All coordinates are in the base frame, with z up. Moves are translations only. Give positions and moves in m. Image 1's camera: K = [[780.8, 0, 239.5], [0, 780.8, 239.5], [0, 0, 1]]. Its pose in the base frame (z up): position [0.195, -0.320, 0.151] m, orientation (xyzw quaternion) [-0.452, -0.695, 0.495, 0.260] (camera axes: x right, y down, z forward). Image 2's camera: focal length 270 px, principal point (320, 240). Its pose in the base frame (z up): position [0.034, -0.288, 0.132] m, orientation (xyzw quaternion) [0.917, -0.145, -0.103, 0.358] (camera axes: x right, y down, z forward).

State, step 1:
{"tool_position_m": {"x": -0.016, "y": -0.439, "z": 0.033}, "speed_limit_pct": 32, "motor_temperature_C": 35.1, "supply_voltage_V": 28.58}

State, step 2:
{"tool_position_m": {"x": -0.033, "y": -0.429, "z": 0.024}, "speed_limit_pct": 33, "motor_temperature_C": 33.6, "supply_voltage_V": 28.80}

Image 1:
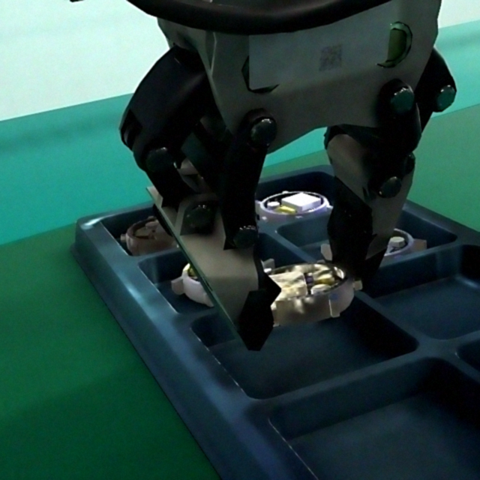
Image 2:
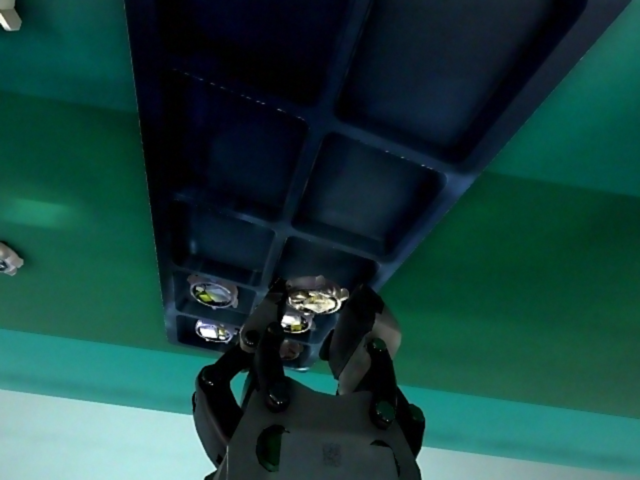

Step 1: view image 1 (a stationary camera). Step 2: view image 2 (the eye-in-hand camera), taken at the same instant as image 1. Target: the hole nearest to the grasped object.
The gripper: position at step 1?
{"x": -0.016, "y": -0.439, "z": 0.033}
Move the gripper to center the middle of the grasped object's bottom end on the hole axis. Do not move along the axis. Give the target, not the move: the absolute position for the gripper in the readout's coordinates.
{"x": -0.030, "y": -0.430, "z": 0.024}
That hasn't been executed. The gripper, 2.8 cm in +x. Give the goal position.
{"x": -0.005, "y": -0.429, "z": 0.024}
